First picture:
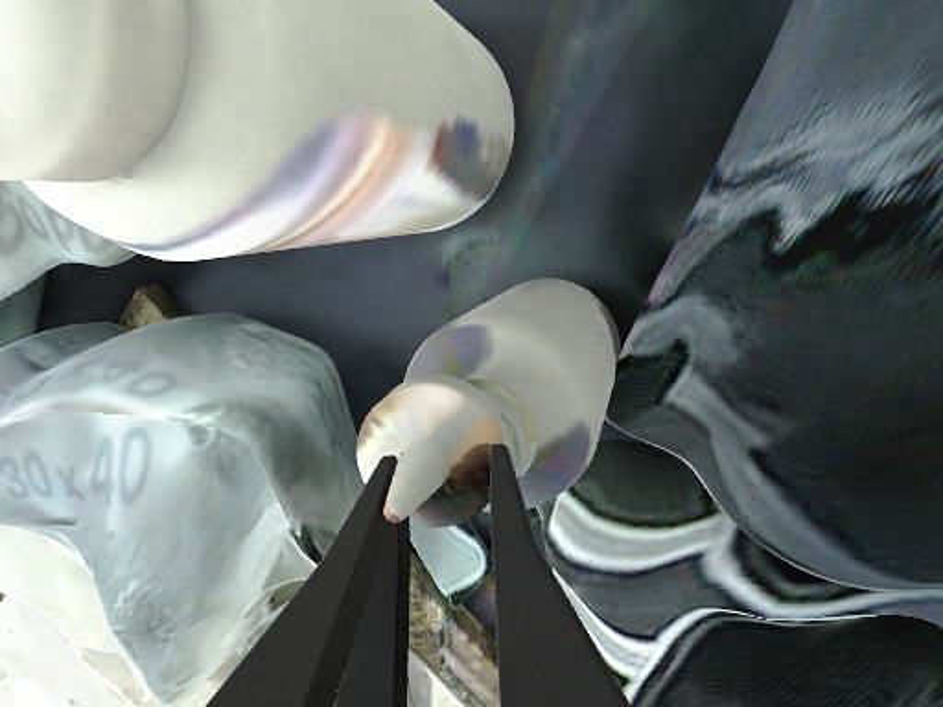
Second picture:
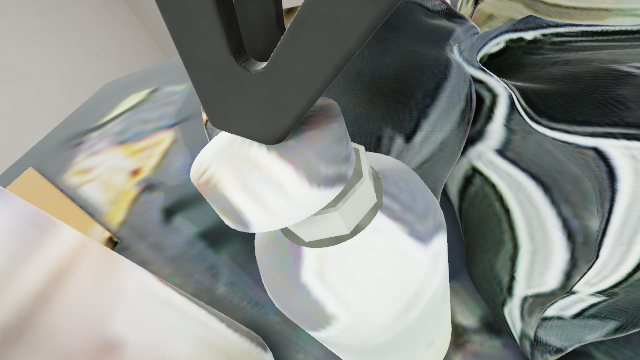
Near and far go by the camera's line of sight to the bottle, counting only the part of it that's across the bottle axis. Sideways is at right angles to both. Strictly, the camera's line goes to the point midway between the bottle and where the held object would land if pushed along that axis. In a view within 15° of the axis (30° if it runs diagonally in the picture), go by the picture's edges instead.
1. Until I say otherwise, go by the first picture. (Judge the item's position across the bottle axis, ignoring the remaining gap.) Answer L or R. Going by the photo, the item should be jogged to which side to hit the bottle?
R

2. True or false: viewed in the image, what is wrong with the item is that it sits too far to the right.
False

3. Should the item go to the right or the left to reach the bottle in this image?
The right

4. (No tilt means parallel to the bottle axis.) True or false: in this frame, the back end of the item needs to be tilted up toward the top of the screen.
False

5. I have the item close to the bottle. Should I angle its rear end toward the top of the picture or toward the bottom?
Bottom

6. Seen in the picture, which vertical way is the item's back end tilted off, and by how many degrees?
Up, 2.0°

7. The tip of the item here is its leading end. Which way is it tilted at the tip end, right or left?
left

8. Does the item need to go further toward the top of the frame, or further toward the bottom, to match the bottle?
Further toward the bottom

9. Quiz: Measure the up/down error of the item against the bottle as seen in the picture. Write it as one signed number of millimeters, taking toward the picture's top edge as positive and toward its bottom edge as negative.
+4.4 mm
